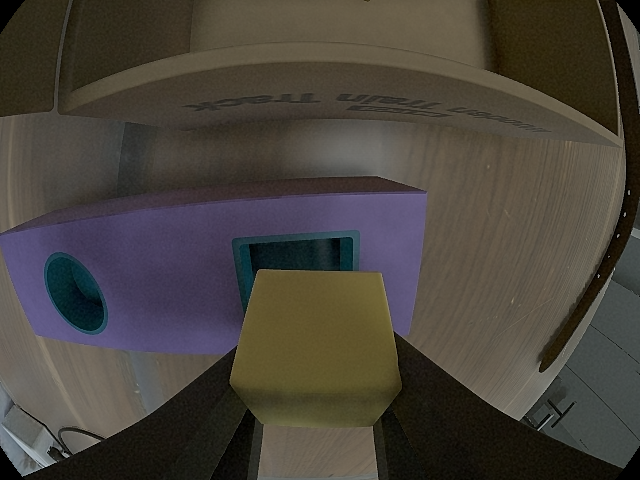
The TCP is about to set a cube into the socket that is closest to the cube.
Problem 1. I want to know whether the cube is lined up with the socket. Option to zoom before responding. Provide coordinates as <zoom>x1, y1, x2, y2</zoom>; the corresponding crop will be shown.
<zoom>200, 200, 470, 470</zoom>
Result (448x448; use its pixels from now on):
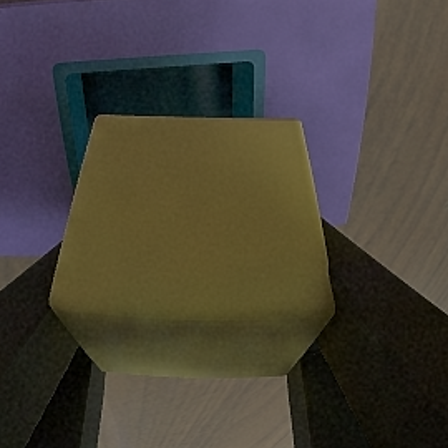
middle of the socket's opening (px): [165, 151]
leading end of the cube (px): [197, 179]
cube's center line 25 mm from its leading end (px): [192, 351]
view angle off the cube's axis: 52°
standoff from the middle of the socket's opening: 8.3 mm
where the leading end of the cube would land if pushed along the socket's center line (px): [190, 150]
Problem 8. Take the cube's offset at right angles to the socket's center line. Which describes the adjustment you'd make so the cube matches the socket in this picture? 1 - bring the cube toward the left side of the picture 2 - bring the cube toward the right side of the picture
1
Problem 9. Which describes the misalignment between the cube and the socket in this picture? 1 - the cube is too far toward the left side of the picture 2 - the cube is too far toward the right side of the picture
2
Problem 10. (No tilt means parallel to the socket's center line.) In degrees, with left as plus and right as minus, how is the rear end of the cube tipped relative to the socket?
+11°
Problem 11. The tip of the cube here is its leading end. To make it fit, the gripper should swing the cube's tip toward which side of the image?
Left
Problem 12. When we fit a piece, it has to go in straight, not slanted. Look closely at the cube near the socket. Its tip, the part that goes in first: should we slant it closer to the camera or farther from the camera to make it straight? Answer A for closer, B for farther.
B
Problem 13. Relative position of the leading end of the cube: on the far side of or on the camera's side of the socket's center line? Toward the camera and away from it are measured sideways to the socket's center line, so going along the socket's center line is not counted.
far side
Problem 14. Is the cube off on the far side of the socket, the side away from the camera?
Yes
